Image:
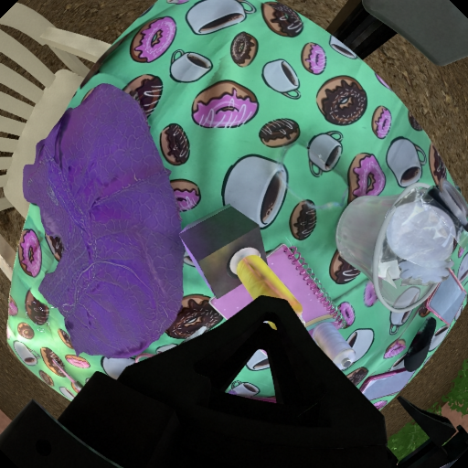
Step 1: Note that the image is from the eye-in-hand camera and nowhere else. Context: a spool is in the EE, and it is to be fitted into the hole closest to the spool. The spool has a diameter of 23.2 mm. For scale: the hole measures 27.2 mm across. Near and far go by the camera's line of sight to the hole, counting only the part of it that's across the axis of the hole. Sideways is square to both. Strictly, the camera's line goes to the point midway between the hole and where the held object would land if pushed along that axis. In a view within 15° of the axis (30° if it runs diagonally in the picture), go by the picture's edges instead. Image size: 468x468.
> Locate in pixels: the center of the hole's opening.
(242, 263)
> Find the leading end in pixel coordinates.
(245, 261)
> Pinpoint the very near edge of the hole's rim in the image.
(232, 253)
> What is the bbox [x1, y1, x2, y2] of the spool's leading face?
[229, 246, 260, 274]
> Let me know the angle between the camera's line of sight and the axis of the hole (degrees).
47
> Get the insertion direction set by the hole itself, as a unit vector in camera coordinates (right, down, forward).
[-0.49, -0.43, 0.76]
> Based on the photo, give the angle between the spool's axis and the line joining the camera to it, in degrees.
42
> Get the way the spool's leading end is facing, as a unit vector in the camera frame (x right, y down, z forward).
[-0.36, -0.44, 0.82]
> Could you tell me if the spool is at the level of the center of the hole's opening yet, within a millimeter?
No
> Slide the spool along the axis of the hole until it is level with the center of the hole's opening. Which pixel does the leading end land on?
(240, 257)
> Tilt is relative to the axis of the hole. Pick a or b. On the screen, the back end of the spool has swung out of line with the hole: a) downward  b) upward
a
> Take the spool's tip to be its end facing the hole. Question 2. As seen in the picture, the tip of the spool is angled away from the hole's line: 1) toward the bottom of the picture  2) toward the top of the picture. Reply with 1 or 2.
2
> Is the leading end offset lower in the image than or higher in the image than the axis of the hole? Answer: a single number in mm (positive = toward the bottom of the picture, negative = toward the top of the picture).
-2.2
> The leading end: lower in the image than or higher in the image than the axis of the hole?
Higher
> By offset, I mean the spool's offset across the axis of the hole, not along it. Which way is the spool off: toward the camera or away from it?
Toward the camera, 5.9 mm.
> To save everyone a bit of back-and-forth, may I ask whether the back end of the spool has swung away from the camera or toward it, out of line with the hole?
Toward
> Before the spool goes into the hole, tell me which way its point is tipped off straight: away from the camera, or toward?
Away
